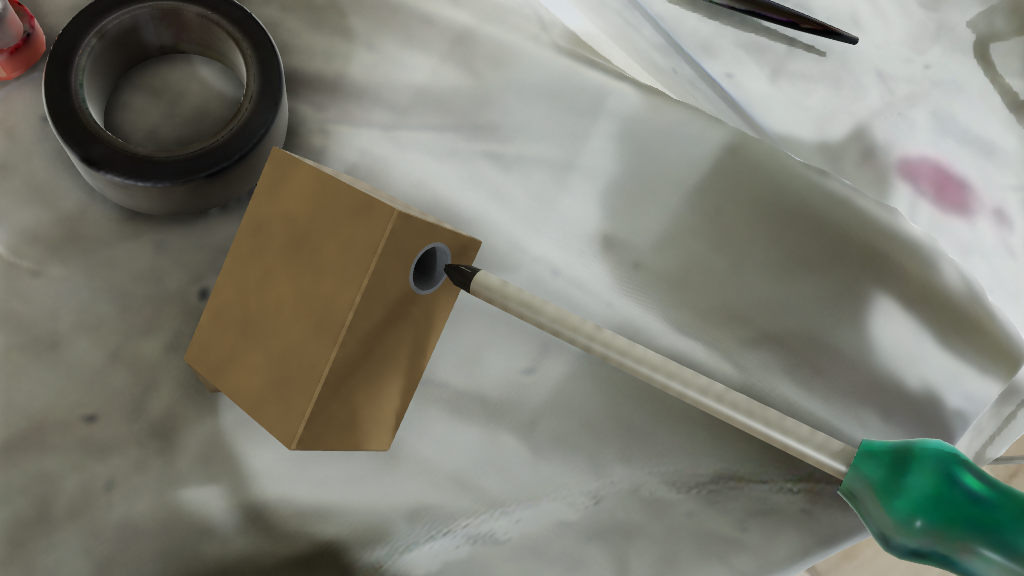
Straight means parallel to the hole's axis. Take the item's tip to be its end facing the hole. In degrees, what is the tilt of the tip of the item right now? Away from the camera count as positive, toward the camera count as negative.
-11°
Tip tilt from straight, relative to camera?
11° toward the camera.
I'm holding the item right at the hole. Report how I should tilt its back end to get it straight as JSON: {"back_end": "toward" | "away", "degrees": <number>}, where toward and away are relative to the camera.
{"back_end": "toward", "degrees": 11}
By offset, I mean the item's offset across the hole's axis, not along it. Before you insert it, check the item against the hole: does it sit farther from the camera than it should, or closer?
Farther
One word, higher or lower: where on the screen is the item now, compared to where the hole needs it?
higher
